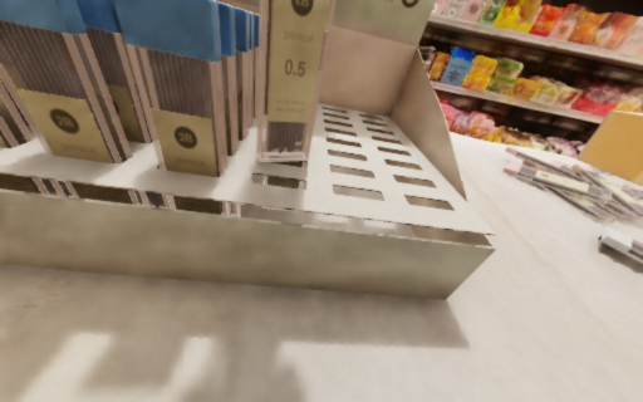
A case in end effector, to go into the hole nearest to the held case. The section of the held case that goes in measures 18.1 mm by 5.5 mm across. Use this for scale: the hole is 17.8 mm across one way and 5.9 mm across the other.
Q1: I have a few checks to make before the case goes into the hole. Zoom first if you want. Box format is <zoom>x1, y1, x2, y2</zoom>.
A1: <zoom>150, 0, 390, 240</zoom>
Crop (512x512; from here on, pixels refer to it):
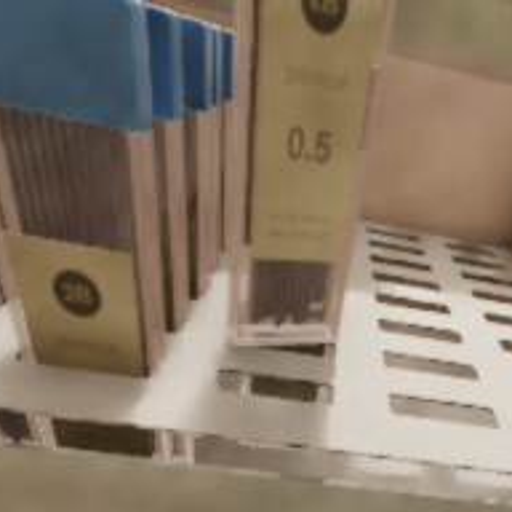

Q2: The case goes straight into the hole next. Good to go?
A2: No. Roll the case 21.4° clockwise, as seen from its upper end. Then push it straight in.

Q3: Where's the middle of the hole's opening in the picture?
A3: (285, 343)

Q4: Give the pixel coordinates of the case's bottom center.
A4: (283, 337)

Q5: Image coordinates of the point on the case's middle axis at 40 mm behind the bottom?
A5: (313, 39)

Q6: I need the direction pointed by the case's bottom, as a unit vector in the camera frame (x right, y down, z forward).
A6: [-0.20, 0.77, 0.61]

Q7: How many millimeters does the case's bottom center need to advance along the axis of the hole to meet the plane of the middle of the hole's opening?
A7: 1 mm

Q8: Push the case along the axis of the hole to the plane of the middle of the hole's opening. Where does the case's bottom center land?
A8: (282, 343)

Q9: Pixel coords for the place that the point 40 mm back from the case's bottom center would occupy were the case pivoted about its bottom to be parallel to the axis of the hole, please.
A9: (313, 39)
